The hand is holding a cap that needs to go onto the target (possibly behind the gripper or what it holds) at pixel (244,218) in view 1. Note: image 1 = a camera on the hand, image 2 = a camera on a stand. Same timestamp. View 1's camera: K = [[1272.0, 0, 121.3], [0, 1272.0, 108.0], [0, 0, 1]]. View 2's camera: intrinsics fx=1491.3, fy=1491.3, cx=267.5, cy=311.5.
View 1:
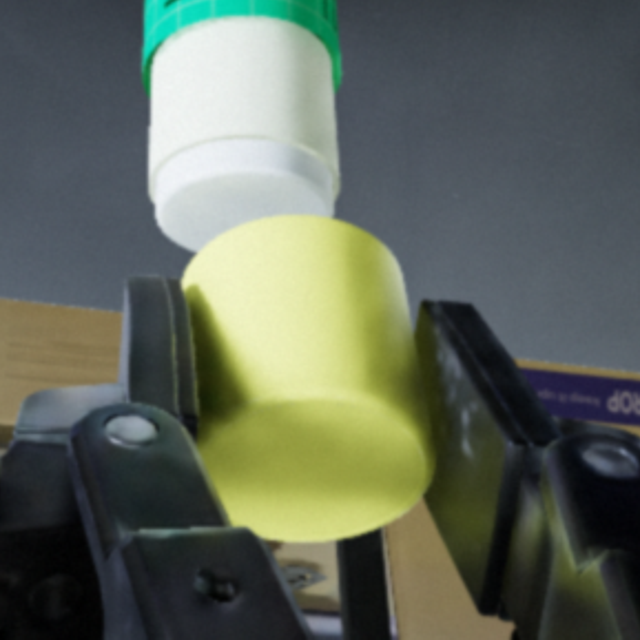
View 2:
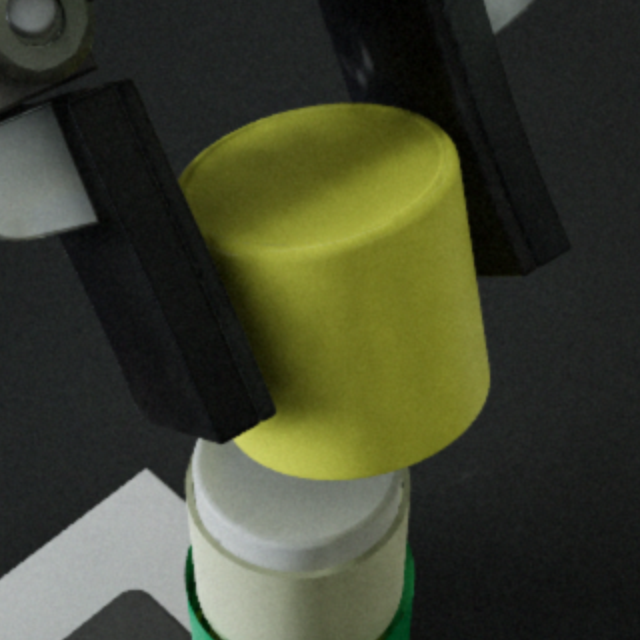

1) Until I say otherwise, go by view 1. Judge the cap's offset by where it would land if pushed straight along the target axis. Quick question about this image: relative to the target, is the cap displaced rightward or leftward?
It's displaced rightward.

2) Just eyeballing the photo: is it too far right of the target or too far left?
It's too far right.

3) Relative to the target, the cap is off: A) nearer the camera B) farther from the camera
B

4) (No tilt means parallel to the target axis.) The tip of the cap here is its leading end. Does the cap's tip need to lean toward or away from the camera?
It needs to lean toward the camera.

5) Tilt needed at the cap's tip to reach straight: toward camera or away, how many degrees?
Toward, 16°

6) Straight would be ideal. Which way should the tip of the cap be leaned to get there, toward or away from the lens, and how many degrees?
Toward the lens, 16°

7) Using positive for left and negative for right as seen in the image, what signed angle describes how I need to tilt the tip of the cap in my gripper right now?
-2°

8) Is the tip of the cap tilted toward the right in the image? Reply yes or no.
no
